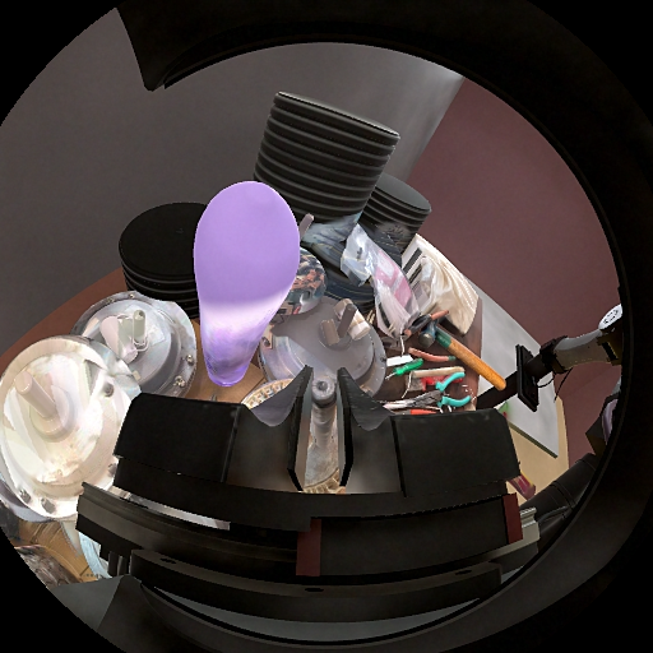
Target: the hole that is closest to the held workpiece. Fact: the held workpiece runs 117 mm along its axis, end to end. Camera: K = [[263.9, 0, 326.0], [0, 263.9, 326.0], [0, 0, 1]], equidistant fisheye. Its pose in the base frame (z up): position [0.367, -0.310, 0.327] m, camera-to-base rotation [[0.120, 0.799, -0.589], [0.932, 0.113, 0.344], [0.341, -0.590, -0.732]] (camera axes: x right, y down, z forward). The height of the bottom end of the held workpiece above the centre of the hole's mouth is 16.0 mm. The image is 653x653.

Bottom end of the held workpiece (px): (323, 441)
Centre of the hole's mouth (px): (299, 438)
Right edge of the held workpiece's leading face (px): (331, 441)
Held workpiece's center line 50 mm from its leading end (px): (323, 425)
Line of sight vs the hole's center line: 20°
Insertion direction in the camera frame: [-0.34, 0.59, 0.73]
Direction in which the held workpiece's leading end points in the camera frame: [-0.01, 0.63, 0.78]
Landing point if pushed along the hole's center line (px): (317, 445)
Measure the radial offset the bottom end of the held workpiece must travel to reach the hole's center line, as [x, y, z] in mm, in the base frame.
[-7.5, -17.7, 0.0]
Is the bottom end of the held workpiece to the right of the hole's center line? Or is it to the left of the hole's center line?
Right
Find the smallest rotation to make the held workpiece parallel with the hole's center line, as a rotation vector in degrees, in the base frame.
[-19, 2, 0]
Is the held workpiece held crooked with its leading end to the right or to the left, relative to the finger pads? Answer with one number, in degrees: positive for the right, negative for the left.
1
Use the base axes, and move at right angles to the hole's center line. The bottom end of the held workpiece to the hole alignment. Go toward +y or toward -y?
-y
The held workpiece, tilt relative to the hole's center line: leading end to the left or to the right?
Right
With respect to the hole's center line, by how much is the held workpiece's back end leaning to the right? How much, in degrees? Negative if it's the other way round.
-19
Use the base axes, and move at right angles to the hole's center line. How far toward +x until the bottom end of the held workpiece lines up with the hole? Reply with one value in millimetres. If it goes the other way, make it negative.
-8
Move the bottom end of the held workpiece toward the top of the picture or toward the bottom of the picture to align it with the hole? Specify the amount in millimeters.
Up, 5 mm
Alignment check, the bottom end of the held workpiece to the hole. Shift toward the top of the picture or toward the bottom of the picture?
Up
